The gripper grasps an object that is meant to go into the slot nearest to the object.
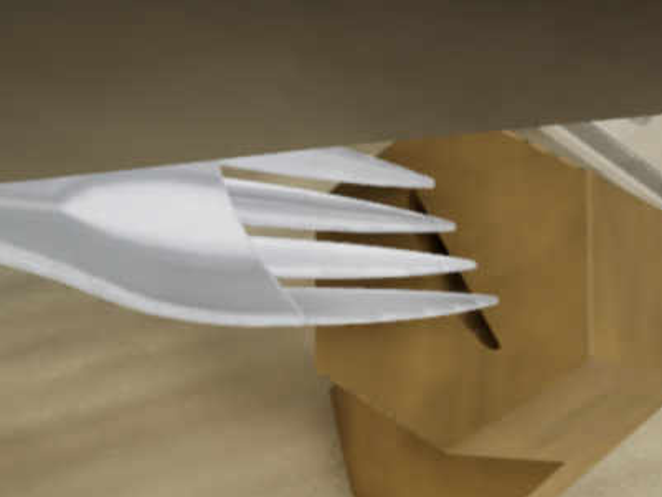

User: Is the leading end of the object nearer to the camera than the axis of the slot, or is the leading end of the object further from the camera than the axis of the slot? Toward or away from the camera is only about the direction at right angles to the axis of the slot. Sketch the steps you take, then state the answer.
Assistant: Leading end at (465, 243), slot at (445, 274)
Gap along the axis ≈ 3.3 mm
Pushed straight in, it lands at (477, 247)
Its miss has a component of 22.2 px nearer to the camera
Scale that way ≈ 7.36 px/mm
Offset = 22.2 / 7.36 = 3.0 mm
Answer: Nearer
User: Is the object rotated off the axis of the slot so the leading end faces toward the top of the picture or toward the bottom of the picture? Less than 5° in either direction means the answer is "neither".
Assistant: Up
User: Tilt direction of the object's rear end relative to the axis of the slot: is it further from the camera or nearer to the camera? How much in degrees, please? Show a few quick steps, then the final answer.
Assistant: If it were straight, the object would be seen about 28° from end-on
It's seen about 39° from end-on
Its rear end leans 39 - 28 = 11° further from the camera, so its leading end points nearer to the camera
Answer: 11° further
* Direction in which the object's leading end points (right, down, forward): [0.64, 0.01, 0.77]
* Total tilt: 14°
